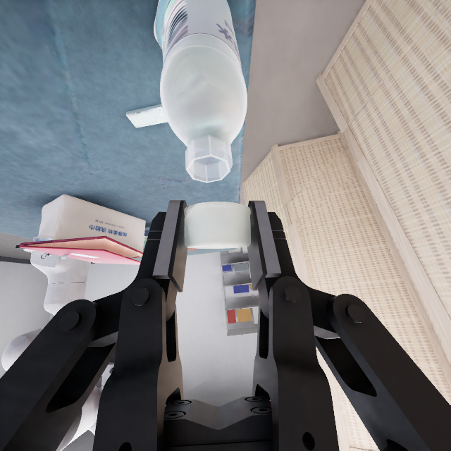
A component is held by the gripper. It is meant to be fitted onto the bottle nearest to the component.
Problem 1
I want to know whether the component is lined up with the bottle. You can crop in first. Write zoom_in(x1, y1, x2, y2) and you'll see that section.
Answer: zoom_in(130, 60, 310, 240)
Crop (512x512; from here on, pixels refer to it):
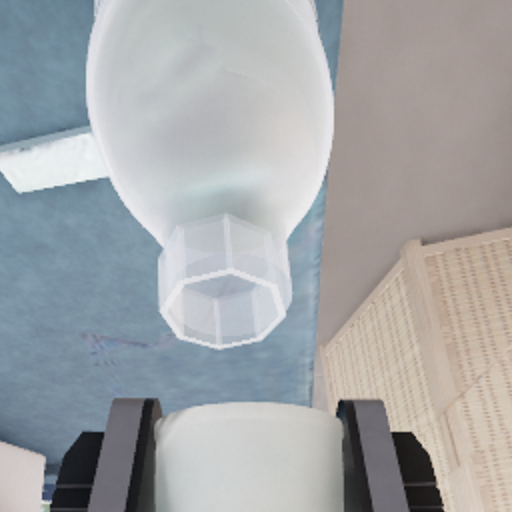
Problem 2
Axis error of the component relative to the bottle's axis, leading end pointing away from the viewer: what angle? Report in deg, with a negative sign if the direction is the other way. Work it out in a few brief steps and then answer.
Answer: Leading end at (249,430)
10 mm back along its center line: (250,489)
If it were straight, that would be at (254,486)
The difference has a component of 3.0 px away from the viewer
At about 1.82 px/mm, that's 3.0 / 1.82 = 1.6 mm
Its rear end leans asin(1.6 / 10) = 9° that way, so its leading end points toward the viewer
Answer: -9
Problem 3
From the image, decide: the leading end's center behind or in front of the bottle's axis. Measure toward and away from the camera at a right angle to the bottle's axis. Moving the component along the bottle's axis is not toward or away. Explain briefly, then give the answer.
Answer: Leading end at (249,430), bottle at (224,313)
Gap along the axis ≈ 31.2 mm
Pushed straight on, it lands at (235,282)
Its miss has a component of 30.1 px toward the viewer
Scale that way ≈ 3.31 px/mm
Offset = 30.1 / 3.31 = 9.1 mm
Answer: In front
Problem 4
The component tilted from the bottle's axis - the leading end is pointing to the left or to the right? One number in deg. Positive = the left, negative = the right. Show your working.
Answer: Leading end at (249,430)
10 mm back along its center line: (250,489)
If it were straight, that would be at (254,486)
The difference has a component of 4.6 px to the left
At about 6.05 px/mm, that's 4.6 / 6.05 = 0.8 mm
Its rear end leans asin(0.8 / 10) = 5° that way, so its leading end points to the right
Answer: -5
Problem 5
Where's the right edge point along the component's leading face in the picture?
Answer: (341,430)
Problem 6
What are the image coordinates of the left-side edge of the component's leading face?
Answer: (156,431)
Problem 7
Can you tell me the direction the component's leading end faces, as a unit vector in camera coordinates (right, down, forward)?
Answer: [-0.02, -0.98, 0.18]
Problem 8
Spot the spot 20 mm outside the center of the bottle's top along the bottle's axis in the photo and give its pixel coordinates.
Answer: (231,398)
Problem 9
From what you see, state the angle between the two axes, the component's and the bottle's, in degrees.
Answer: 10
